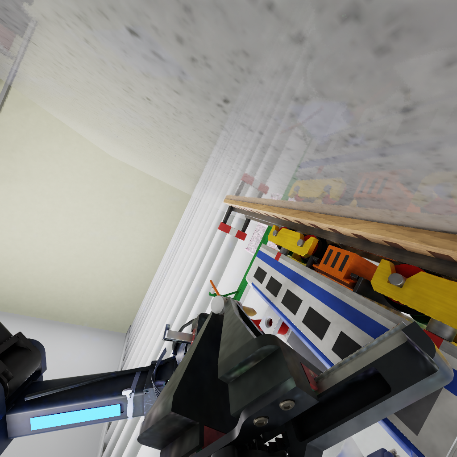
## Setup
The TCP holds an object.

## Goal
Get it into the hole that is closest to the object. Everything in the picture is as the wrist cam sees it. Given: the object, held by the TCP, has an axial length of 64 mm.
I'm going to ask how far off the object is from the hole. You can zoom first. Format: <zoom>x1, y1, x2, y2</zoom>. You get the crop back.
<zoom>220, 250, 320, 350</zoom>
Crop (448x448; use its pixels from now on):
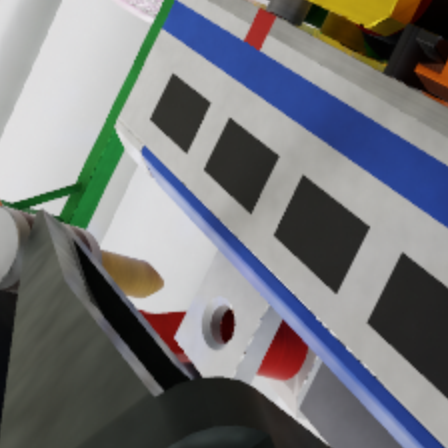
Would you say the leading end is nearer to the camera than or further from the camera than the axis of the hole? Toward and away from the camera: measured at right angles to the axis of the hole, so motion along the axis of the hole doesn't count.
further
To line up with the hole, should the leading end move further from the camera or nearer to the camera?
nearer
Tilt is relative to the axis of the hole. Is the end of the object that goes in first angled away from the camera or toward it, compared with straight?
away
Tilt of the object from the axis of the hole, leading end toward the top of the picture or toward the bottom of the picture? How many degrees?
up, 2°
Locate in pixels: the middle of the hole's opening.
(218, 323)
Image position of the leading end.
(157, 283)
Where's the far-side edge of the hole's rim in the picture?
(204, 319)
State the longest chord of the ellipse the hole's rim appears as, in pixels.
47 px
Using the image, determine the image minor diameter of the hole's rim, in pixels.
30 px
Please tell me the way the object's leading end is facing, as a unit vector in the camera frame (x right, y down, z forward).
[0.58, 0.42, 0.70]
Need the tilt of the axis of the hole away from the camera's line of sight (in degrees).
48°
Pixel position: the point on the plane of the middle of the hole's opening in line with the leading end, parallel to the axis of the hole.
(216, 301)
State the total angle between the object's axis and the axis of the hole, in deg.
23°
